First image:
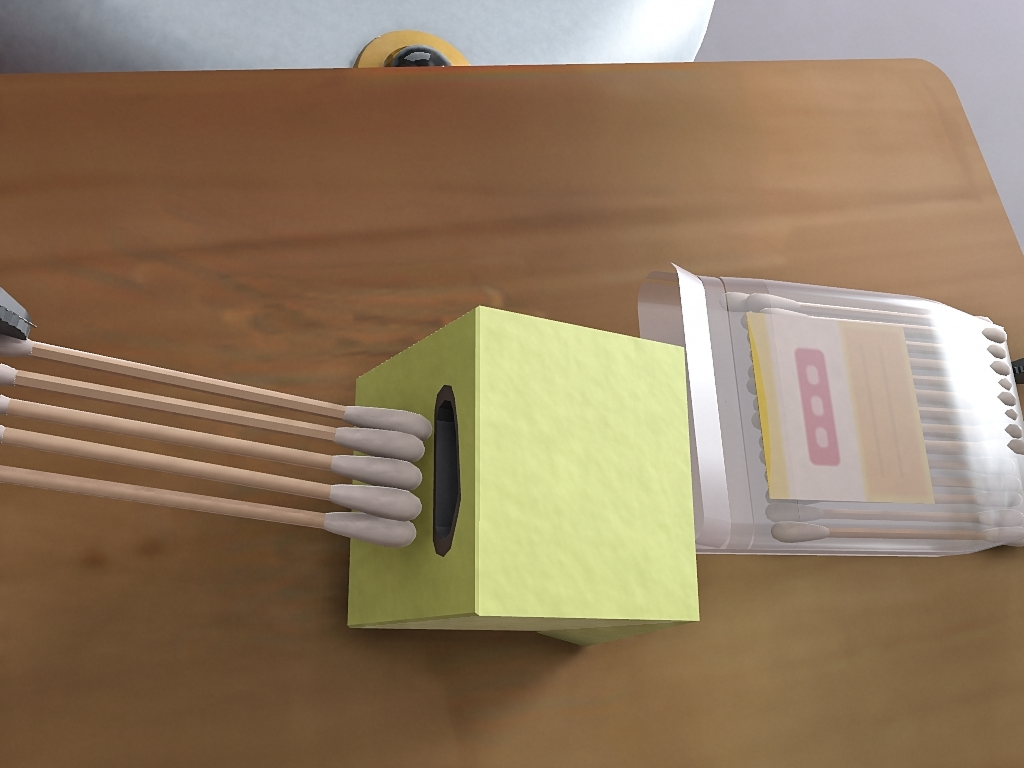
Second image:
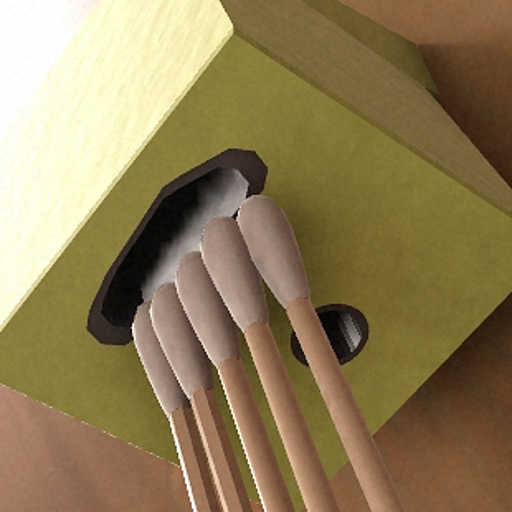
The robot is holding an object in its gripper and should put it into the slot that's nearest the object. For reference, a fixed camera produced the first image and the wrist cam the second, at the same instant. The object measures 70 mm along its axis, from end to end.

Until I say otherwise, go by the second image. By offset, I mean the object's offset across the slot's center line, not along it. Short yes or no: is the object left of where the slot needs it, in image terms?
No
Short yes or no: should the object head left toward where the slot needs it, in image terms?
Yes
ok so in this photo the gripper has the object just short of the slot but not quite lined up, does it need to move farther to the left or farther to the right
farther to the left
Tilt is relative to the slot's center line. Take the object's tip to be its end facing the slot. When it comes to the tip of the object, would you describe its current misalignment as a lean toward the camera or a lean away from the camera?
Toward
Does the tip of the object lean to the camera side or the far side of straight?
It leans to the camera side, by 11.9°.
